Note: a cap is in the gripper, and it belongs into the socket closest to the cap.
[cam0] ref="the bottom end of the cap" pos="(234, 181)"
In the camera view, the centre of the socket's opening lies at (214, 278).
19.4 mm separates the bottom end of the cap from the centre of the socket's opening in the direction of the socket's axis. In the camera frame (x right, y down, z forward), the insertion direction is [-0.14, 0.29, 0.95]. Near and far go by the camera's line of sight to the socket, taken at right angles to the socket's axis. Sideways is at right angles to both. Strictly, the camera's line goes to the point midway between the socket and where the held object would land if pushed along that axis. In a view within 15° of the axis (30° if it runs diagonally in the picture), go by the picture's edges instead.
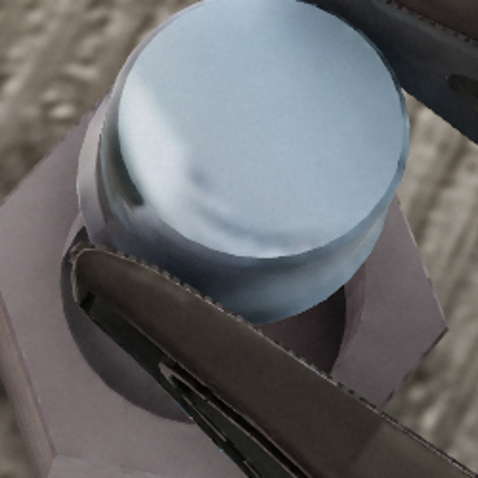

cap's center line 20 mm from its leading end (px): (260, 114)
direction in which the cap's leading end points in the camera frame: [-0.13, 0.31, 0.94]
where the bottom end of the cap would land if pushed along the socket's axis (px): (211, 233)
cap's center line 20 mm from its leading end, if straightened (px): (261, 118)
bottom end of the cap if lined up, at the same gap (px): (238, 229)
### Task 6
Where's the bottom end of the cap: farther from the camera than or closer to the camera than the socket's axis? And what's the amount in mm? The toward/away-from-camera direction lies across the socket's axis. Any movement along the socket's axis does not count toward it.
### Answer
farther, 4.8 mm
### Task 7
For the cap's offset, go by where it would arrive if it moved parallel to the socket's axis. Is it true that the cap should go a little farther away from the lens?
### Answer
No
